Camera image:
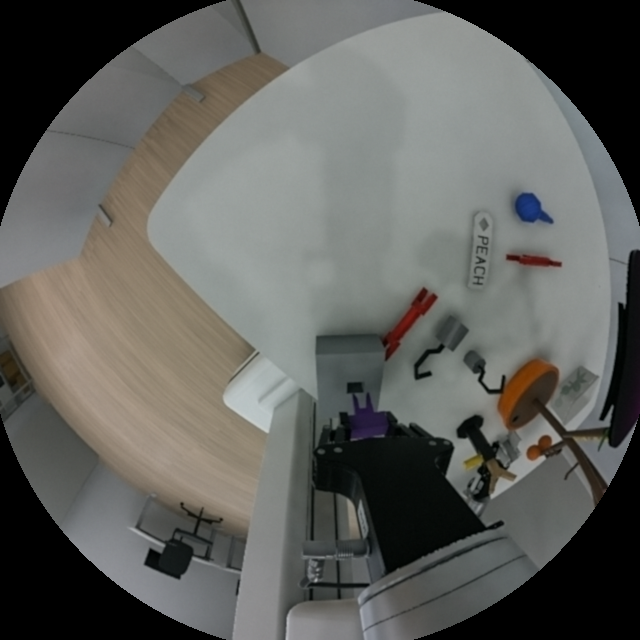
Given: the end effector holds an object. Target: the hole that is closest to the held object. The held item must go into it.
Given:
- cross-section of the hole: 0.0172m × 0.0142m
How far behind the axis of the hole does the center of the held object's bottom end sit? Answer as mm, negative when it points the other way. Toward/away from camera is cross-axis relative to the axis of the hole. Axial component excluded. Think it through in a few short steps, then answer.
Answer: Leading end at [360, 397], hole at [355, 387]
Gap along the axis ≈ 8.6 mm
Pushed straight in, it lands at [359, 392]
Its miss has a component of 5.2 px away from the viewer
Scale that way ≈ 0.77 px/mm
Offset = 5.2 / 0.77 = 6.8 mm
Answer: 6.8

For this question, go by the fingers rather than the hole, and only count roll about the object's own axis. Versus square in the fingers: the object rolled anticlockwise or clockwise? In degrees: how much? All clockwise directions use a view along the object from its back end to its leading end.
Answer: 9° anticlockwise

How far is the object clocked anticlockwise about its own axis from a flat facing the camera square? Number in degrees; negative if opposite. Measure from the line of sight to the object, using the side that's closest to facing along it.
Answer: -8

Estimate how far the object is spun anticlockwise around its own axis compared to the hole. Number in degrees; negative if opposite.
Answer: 4

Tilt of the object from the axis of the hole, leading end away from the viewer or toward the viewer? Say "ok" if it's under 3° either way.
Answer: ok

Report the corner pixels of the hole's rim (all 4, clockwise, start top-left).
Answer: [346, 382], [364, 381], [363, 392], [346, 393]

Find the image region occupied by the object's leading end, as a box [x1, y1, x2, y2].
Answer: [352, 391, 369, 403]

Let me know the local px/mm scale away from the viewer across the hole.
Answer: 0.8

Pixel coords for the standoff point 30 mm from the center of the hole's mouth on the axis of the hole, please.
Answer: [359, 409]

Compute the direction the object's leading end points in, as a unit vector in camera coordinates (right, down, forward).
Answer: [0.00, -0.38, 0.93]

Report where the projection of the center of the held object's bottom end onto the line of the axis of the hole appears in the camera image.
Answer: [356, 393]
